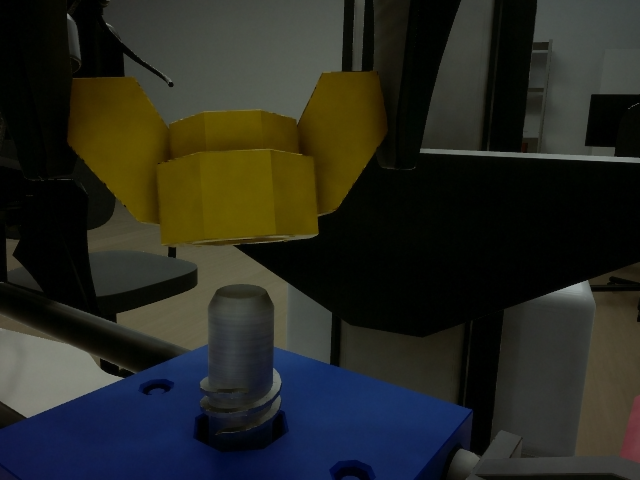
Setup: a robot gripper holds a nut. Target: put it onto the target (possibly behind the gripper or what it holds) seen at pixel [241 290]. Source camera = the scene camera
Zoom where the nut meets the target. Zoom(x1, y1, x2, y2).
zoom(30, 0, 370, 340)
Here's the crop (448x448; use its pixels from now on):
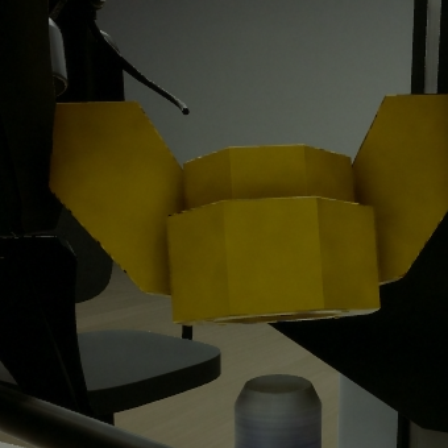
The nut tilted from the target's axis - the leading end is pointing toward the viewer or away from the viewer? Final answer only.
toward
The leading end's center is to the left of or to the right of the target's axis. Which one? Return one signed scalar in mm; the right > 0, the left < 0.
+0.1
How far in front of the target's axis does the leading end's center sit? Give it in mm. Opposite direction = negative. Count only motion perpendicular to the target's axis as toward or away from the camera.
+2.9
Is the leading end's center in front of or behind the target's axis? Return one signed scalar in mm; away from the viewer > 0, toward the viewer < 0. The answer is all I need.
-2.9
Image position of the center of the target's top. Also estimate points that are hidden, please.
(278, 383)
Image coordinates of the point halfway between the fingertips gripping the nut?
(272, 226)
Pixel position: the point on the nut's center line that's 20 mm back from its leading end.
(271, 206)
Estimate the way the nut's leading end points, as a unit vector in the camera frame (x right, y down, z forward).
[0.07, 1.00, -0.04]
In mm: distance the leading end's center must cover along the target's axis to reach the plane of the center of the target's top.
12.4 mm
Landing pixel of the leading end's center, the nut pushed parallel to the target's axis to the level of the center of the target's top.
(279, 387)
